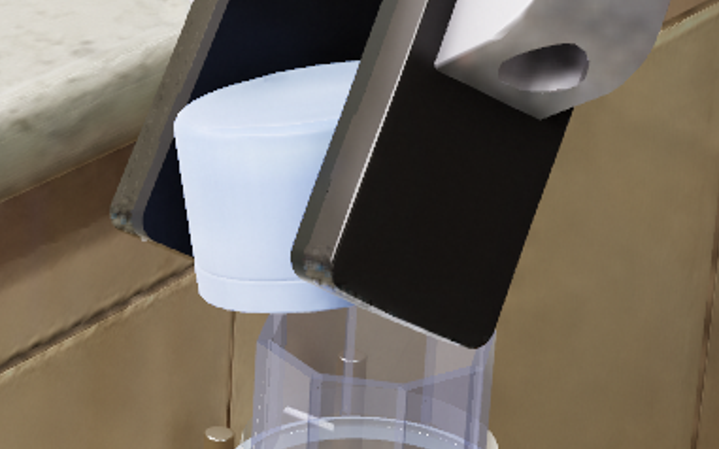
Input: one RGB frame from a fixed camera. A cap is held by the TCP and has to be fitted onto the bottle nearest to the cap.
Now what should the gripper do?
Swing the cap's top 12° to the right and 9° toward the viewer, pivoting on its lower end. Move the cap 3.7 mm to the right and 5.0 mm toward the viewer. Then push it straight on.
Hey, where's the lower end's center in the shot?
[345, 268]
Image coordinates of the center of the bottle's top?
[377, 335]
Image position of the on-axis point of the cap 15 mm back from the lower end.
[322, 126]
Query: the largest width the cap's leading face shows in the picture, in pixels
295 px
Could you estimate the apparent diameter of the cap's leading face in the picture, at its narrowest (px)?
76 px
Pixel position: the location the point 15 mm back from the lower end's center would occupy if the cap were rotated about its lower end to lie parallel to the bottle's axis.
[353, 132]
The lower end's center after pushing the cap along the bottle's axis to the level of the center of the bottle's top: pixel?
[342, 312]
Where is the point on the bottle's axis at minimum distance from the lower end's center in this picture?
[380, 291]
